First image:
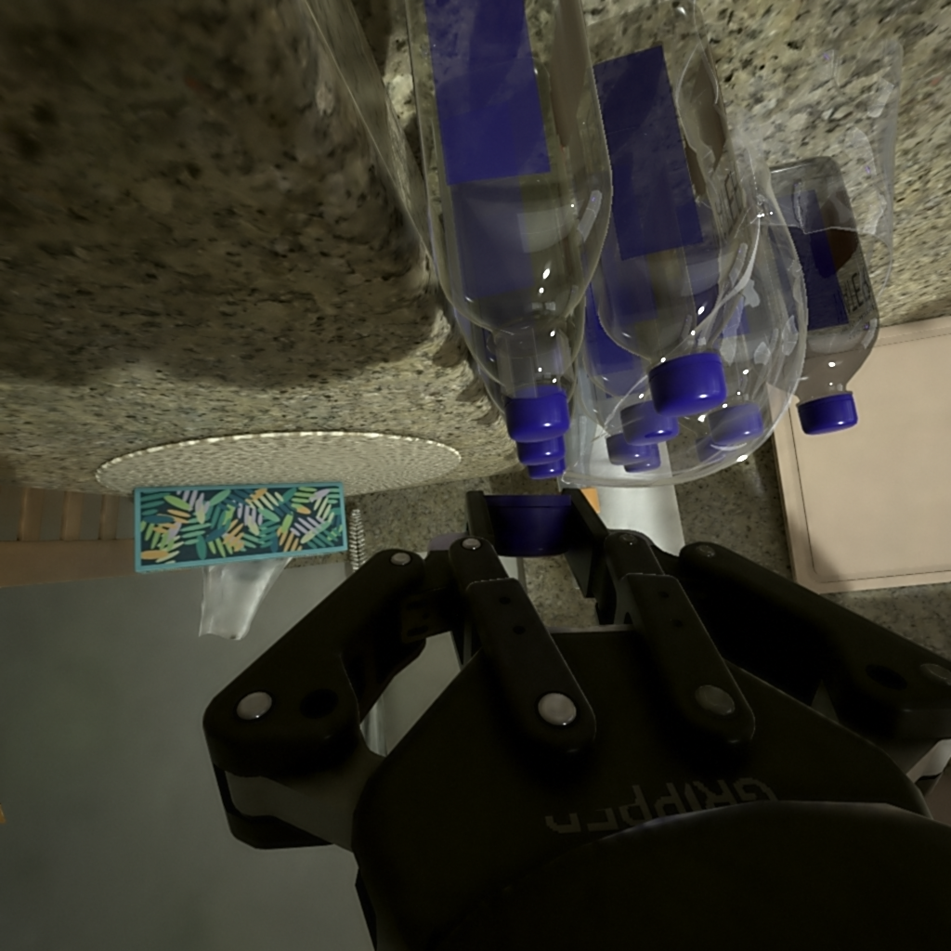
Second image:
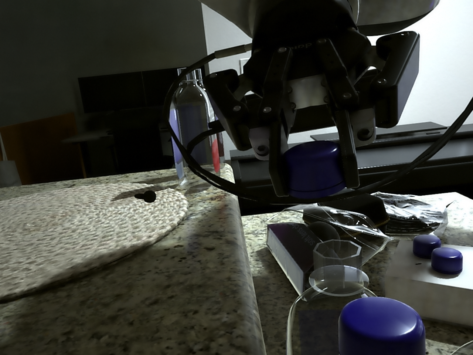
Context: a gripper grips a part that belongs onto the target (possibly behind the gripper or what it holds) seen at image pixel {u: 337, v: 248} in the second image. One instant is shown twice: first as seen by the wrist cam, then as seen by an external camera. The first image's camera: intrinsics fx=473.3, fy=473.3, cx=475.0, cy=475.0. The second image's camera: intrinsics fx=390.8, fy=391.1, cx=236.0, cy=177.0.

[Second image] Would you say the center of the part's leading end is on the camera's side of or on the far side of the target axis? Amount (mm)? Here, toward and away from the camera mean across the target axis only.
Camera's side, 3.8 mm
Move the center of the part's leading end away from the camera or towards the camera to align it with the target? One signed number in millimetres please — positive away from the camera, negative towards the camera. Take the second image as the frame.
3.8
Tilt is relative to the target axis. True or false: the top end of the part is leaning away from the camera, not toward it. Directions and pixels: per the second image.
False
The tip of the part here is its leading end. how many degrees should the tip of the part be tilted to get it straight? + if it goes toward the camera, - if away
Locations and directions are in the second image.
+7°
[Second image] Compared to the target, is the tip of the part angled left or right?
Right.
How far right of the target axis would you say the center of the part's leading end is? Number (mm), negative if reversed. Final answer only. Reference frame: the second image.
-8.6
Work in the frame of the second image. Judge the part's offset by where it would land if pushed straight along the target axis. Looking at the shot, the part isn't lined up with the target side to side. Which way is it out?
Left
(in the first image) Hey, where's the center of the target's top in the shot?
(537, 386)
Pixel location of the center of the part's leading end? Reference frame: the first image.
(525, 494)
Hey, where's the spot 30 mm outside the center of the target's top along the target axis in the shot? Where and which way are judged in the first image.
(549, 470)
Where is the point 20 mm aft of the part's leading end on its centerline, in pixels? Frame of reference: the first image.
(526, 553)
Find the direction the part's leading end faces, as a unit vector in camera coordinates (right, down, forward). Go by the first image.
[0.00, -1.00, 0.04]
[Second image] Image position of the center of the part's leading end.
(317, 185)
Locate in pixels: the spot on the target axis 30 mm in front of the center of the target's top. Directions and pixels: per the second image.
(334, 195)
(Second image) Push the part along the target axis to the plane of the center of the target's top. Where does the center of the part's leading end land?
(320, 252)
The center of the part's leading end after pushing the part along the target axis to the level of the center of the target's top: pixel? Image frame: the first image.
(511, 392)
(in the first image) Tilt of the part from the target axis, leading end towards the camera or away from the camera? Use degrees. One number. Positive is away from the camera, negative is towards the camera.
-5
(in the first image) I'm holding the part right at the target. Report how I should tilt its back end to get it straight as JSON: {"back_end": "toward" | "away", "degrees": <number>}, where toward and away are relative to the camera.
{"back_end": "toward", "degrees": 5}
